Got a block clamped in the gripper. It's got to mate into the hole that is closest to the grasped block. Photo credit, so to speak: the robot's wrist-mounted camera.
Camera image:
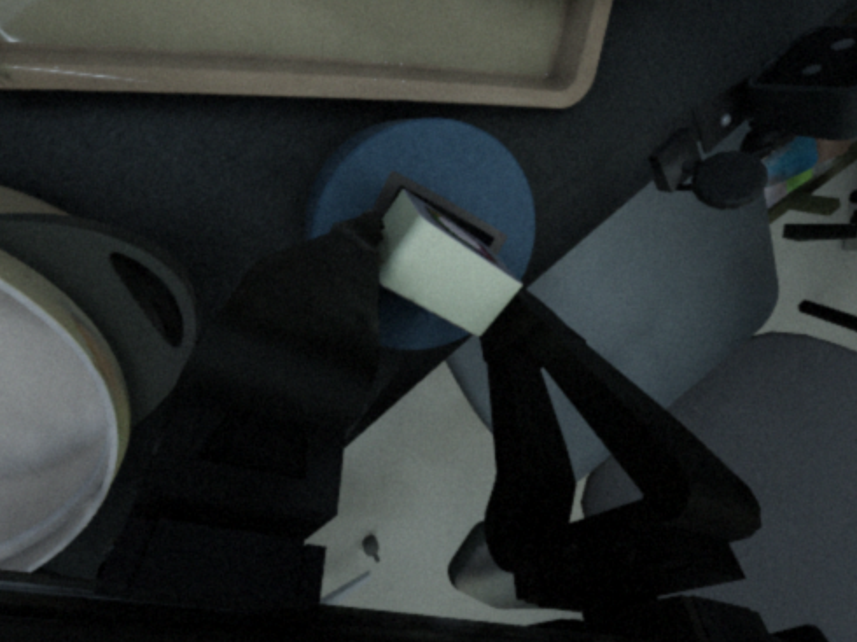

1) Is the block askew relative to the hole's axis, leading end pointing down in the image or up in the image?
up

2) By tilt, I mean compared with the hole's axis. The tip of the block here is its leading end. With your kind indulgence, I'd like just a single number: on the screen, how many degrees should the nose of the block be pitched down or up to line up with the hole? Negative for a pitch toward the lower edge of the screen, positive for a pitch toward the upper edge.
-3°

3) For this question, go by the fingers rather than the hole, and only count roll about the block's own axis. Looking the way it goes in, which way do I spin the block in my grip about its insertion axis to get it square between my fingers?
Counterclockwise

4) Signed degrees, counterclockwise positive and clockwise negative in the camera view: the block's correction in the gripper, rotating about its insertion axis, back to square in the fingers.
7°

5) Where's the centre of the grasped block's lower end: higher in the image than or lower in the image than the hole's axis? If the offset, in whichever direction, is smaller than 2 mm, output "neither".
higher

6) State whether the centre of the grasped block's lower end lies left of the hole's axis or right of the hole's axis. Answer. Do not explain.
left

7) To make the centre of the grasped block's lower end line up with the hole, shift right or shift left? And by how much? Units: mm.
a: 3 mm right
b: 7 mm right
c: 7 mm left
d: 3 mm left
a

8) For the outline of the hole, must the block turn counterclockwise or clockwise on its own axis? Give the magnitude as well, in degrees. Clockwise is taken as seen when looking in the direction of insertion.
5 degrees counterclockwise

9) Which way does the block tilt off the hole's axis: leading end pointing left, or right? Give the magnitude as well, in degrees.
9 degrees right
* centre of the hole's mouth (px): (432, 245)
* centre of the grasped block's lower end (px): (427, 241)
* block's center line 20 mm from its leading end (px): (440, 263)
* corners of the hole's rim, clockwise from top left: (400, 183), (495, 236), (460, 298), (363, 255)
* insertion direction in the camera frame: [-0.30, -0.33, 0.89]
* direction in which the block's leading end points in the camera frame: [-0.15, -0.40, 0.90]
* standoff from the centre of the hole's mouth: 4 mm
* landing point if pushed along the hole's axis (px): (424, 238)
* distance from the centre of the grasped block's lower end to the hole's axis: 4 mm
